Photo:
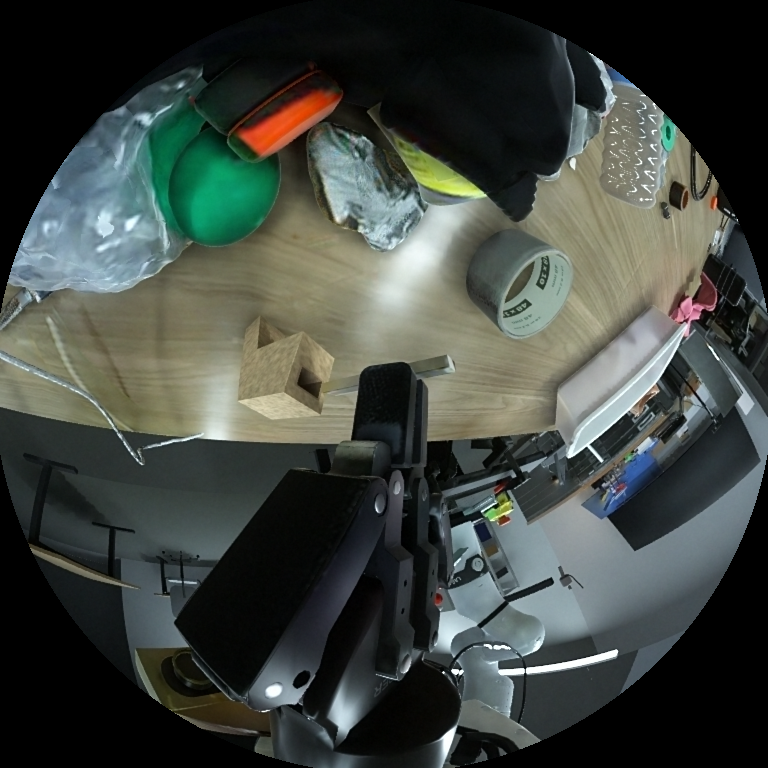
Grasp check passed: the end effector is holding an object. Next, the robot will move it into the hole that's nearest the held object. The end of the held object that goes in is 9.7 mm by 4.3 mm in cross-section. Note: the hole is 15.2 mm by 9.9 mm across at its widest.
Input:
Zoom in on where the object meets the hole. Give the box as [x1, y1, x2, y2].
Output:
[270, 340, 370, 440]
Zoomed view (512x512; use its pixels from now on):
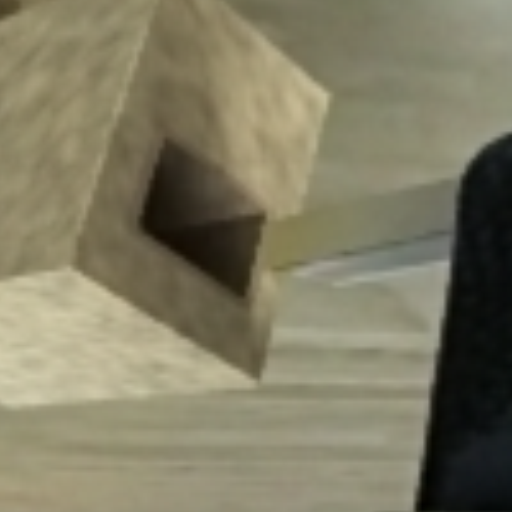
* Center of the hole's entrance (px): [205, 219]
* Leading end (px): [298, 256]
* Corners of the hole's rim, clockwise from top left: [164, 135], [267, 211], [245, 300], [136, 227]
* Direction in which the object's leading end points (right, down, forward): [-0.88, 0.18, 0.43]
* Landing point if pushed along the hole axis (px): [208, 270]
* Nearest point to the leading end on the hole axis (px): [294, 201]
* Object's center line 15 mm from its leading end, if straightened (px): [433, 234]

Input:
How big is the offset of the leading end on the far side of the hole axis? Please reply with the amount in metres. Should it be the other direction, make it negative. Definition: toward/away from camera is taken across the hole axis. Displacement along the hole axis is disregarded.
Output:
-0.001

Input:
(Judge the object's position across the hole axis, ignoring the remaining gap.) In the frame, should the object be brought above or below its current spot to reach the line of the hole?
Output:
Above

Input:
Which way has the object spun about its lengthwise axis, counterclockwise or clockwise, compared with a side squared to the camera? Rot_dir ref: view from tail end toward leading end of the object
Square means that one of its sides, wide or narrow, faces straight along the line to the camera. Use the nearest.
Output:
Clockwise

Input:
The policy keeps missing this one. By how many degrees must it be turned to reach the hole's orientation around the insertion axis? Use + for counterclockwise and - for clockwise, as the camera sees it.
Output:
-16°

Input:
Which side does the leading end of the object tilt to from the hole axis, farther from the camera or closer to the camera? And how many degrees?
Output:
Closer, 3°
